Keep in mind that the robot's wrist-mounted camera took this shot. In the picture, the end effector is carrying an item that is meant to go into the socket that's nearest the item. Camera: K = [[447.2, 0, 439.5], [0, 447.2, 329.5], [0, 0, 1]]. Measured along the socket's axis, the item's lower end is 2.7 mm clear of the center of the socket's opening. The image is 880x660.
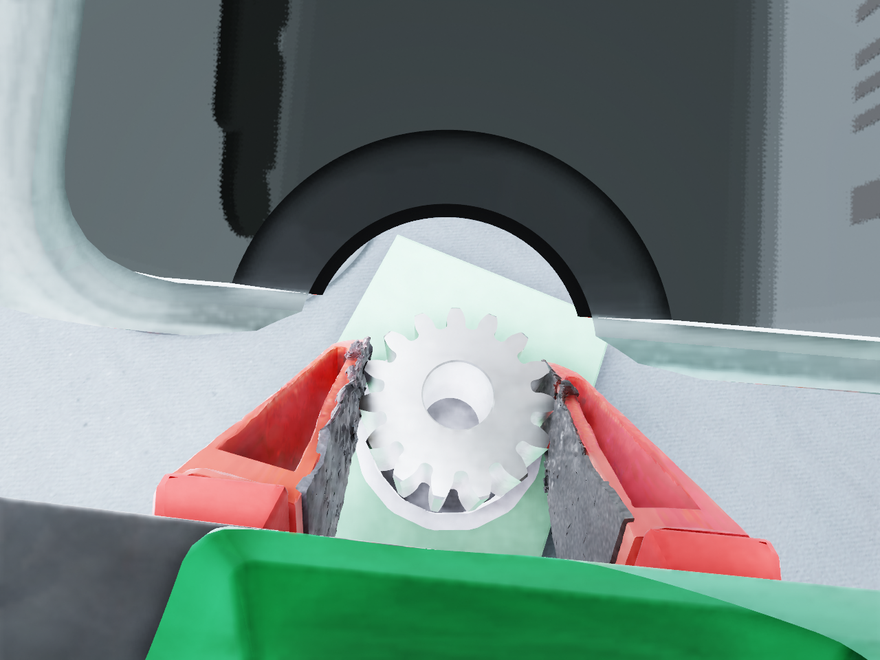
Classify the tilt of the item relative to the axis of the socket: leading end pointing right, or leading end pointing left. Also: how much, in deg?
0 deg
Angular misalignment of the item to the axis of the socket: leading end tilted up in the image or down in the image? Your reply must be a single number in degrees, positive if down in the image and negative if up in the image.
6
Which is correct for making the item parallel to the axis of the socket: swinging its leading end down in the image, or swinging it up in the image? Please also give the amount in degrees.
6 deg up
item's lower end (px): [450, 425]
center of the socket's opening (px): [450, 426]
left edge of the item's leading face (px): [368, 425]
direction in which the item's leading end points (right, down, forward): [-0.04, 0.45, 0.89]
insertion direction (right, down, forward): [-0.04, 0.36, 0.93]
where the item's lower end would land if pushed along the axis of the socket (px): [450, 427]
